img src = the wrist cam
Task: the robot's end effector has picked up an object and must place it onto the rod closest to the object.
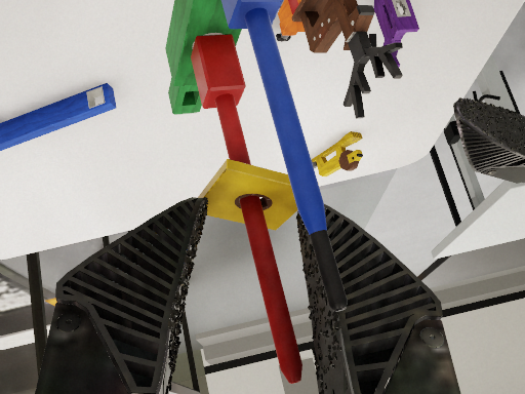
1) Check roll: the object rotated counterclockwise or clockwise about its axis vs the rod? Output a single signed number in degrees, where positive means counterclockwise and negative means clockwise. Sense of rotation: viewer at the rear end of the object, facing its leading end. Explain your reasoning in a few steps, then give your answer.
Across its leading end, its midline runs from [208, 181] to [296, 202]
Matched to the rod, that would run from [206, 186] to [299, 198]
So it's rolled about 11° clockwise
=> -11
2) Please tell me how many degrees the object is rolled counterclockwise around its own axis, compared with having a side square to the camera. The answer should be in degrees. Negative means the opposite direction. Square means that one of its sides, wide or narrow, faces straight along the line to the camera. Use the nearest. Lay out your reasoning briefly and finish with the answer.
Across its leading end, its midline runs from [208, 181] to [296, 202]
Square to the camera, that would run from [205, 191] to [301, 194]
So it's rolled about 23° clockwise
=> -23
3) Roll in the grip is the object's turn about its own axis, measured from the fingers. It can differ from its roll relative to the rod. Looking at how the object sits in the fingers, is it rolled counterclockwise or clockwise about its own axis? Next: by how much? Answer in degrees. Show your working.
Across its leading end, its midline runs from [208, 181] to [296, 202]
Square in the fingers, that would run from [205, 189] to [300, 195]
So it's rolled about 19° clockwise
=> 19° clockwise
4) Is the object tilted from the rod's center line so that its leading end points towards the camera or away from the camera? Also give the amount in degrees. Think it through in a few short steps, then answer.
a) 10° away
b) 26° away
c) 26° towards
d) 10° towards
If it were straight, the object would be seen about 71° from end-on
It's seen about 61° from end-on
Its rear end leans 71 - 61 = 10° towards the camera, so its leading end points away from the camera
=> a
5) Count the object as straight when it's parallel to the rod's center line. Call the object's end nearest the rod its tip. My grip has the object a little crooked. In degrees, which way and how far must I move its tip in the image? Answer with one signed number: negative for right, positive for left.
14°
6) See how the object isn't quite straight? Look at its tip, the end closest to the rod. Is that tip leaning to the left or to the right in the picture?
Right
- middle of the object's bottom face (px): [253, 192]
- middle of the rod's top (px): [224, 98]
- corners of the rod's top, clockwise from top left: [208, 89], [247, 86], [239, 107], [202, 110]
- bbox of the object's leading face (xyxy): [192, 157, 318, 221]
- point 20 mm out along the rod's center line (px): [239, 156]
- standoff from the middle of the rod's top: 32.0 mm
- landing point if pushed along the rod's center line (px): [229, 98]
